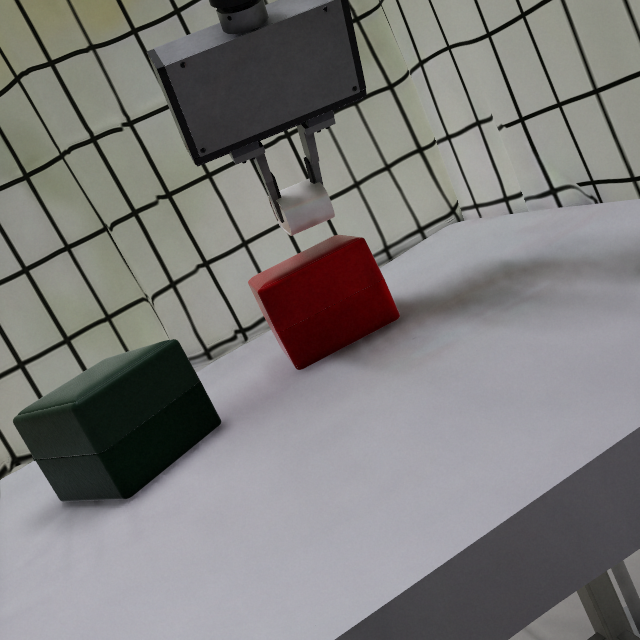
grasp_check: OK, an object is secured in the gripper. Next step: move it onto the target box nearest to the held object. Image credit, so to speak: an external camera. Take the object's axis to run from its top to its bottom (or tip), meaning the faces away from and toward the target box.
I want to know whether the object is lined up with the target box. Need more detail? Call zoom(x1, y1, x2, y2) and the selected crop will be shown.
zoom(200, 140, 420, 360)
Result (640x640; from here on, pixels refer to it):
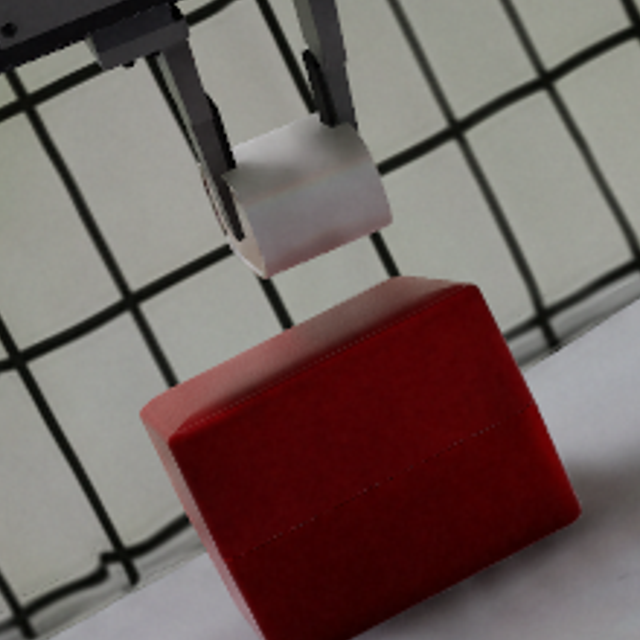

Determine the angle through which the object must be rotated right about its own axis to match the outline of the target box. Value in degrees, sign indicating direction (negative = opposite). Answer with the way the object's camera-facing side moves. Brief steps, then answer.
Across its bottom, its midline runs from [251, 271] to [373, 219]
Matched to the target box, that would run from [251, 270] to [373, 219]
So it's rolled about 0°
Answer: 0

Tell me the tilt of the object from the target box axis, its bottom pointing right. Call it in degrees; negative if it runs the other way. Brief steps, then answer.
Bottom at [312, 245]
30 mm back along its center line: [279, 156]
If it were straight, that would be at [270, 158]
The difference has a component of 8.0 px right
At about 3.2 px/mm, that's 8.0 / 3.2 = 2.5 mm
Its top leans asin(2.5 / 30) = 5° that way, so its bottom points left
Answer: -5

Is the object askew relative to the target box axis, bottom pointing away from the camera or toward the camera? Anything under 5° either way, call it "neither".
away

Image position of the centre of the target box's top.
[292, 341]

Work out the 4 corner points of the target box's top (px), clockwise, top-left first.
[156, 392], [385, 276], [444, 284], [185, 415]

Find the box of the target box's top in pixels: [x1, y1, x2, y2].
[156, 276, 444, 415]

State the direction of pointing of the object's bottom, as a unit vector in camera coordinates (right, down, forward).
[0.34, 0.87, 0.35]

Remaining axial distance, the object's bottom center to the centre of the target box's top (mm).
22.5 mm

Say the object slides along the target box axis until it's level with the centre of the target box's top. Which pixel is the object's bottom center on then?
[343, 309]

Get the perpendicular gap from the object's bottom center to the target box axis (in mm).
25.8 mm
